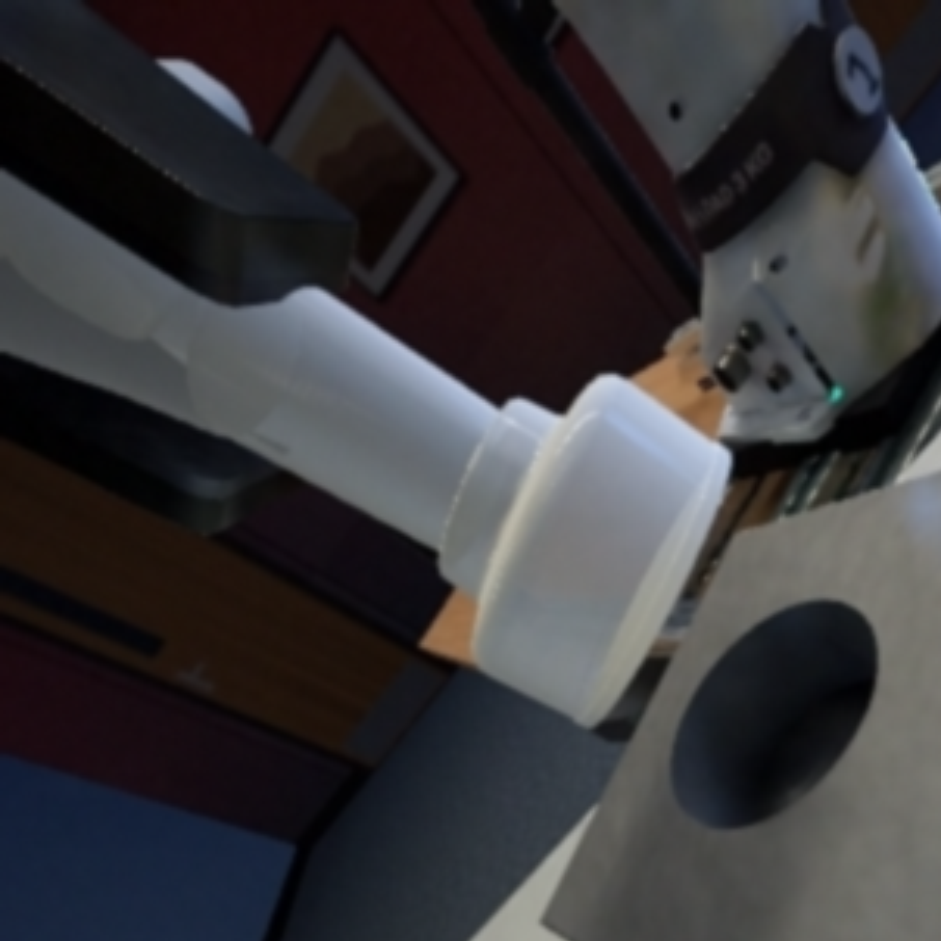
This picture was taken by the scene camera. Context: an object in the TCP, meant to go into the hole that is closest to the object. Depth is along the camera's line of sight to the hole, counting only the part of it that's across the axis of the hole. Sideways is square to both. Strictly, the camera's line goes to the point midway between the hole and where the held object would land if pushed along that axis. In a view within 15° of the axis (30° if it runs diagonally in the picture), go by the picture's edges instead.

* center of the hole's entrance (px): (763, 708)
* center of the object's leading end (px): (653, 594)
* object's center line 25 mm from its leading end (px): (464, 482)

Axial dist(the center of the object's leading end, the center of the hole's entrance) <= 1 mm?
no
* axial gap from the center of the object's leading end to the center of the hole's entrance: 23 mm
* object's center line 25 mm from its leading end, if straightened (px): (482, 446)
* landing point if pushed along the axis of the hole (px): (758, 685)

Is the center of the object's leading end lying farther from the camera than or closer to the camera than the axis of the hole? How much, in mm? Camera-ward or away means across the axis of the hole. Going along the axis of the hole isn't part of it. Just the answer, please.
5 mm farther

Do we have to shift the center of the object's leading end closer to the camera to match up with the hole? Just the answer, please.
yes

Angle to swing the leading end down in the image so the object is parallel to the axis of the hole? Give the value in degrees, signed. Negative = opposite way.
+10.6

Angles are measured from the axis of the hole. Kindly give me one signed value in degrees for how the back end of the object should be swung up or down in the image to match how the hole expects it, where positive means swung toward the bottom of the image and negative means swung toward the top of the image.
-10.6°

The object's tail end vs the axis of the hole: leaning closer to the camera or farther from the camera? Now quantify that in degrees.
14.2° farther

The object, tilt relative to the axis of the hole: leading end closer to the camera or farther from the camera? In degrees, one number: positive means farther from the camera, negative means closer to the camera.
-14.2
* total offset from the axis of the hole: 6 mm
